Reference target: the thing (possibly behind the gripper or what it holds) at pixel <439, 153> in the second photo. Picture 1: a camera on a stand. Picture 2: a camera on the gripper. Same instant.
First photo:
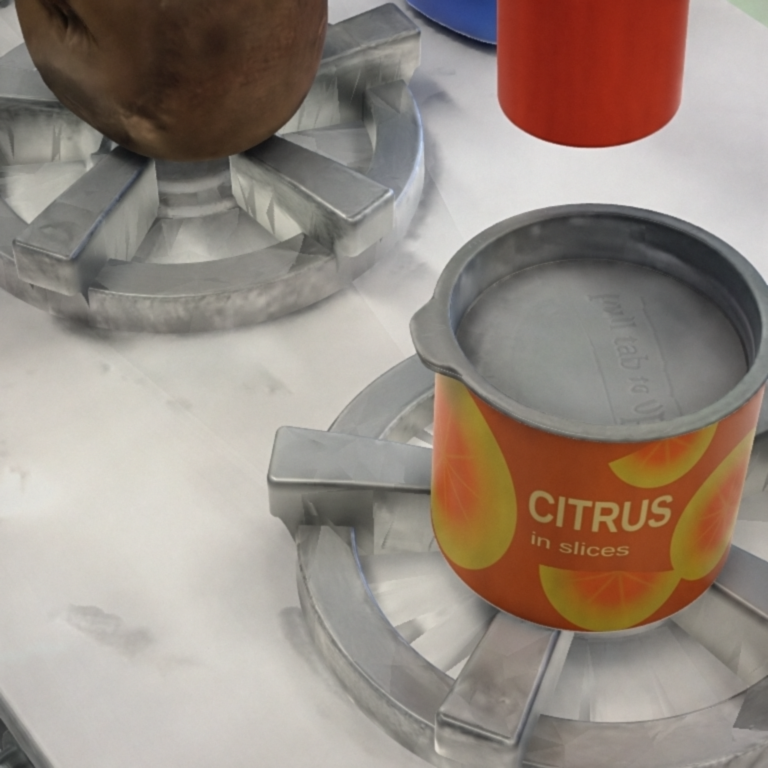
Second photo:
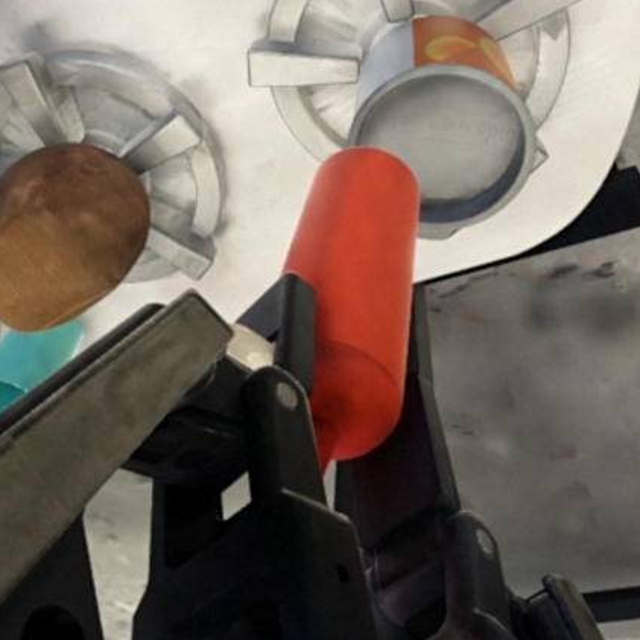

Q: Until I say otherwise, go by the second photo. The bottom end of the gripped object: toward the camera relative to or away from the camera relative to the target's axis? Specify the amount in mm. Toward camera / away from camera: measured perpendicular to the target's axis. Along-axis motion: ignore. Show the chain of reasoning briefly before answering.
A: The second photo: leading end at [365, 191], target at [439, 153]
The first photo: leading end at [588, 101], target at [605, 314]
Let g be the gap along the axis, d the offset away from the second photo's camera, and s the offset to the right in the second photo
s ≈ -25.0 mm
In the second photo it looks 8.6 mm out along the axis: 0.48 g + 0.87 d + 0.09 s = 8.6
In the first photo it looks 39.3 mm out along the axis: 0.73 g - 0.32 d - 0.61 s = 39.3
Solving: g = 30.9 mm, d = -4.6 mm
Final answer: Toward, 4.6 mm
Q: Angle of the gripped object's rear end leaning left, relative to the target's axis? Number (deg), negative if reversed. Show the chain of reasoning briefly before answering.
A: Leading end at [365, 191]
50 mm back along its center line: [343, 295]
If it were straight, that would be at [360, 294]
The difference has a component of 17.3 px left
At about 3.88 px/mm, that's 17.3 / 3.88 = 4.5 mm
Its rear end leans asin(4.5 / 50) = 5° that way, so its leading end points right
Final answer: 5
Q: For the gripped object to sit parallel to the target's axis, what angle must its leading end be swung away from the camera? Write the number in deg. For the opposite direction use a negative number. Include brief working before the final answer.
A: Leading end at [365, 191]
50 mm back along its center line: [343, 295]
If it were straight, that would be at [360, 294]
The difference has a component of 1.4 px away from the camera
At about 3.01 px/mm, that's 1.4 / 3.01 = 0.5 mm
Its rear end leans asin(0.5 / 50) = 1° that way, so its leading end points toward the camera
Final answer: 1
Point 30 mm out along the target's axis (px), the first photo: [619, 192]
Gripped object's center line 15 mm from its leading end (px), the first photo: [591, 30]
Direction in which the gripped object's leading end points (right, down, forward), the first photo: [0.04, 0.75, 0.66]
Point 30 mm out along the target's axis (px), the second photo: [445, 199]
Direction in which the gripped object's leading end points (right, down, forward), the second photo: [0.18, -0.56, 0.81]
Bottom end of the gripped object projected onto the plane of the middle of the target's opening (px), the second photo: [367, 145]
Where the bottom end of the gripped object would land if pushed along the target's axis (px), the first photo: [576, 226]
